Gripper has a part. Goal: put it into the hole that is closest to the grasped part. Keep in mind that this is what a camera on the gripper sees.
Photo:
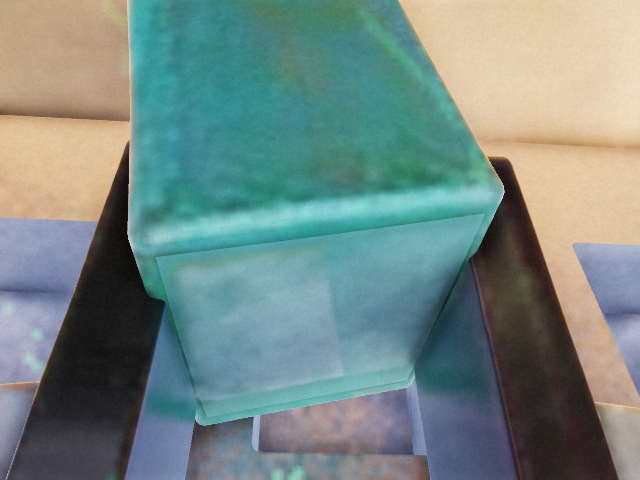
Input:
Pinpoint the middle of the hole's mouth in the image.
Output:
(347, 325)
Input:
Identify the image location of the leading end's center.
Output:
(280, 276)
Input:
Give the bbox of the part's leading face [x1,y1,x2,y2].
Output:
[178, 170, 412, 432]
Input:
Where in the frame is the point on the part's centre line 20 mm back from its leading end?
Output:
(280, 181)
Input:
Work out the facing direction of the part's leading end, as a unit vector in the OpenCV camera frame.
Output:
[-0.06, 0.62, 0.79]
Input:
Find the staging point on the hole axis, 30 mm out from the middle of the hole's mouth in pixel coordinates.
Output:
(373, 190)
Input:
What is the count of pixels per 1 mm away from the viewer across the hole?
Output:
5.1
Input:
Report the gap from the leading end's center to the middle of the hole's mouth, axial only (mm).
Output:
11.8 mm
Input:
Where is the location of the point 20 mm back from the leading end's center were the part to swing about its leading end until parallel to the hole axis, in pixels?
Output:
(282, 173)
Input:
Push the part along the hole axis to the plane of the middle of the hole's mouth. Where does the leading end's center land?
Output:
(279, 321)
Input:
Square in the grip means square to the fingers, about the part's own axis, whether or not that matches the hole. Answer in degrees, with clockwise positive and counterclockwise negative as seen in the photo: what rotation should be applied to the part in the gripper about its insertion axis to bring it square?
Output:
+12°
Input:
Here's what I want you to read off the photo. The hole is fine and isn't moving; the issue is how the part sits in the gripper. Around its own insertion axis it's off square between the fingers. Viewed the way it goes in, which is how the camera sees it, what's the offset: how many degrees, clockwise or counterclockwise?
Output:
12 degrees counterclockwise
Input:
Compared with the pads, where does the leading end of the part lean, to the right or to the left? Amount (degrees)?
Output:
right, 1 deg
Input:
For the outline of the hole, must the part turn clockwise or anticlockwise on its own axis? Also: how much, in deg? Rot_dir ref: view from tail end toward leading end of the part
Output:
clockwise, 12 deg
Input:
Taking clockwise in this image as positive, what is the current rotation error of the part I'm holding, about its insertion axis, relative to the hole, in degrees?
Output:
-12°
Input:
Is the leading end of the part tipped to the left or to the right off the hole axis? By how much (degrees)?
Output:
0 deg
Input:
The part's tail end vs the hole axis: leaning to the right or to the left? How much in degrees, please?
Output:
0 deg
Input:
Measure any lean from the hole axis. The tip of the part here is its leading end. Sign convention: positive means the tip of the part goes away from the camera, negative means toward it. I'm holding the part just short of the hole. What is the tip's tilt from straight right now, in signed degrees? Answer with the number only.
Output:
4
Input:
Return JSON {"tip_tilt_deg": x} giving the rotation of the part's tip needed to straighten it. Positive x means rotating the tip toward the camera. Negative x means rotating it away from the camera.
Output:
{"tip_tilt_deg": 4}
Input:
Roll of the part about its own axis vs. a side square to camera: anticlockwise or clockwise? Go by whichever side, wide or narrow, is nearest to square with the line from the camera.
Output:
anticlockwise
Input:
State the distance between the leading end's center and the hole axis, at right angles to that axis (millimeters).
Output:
11.3 mm
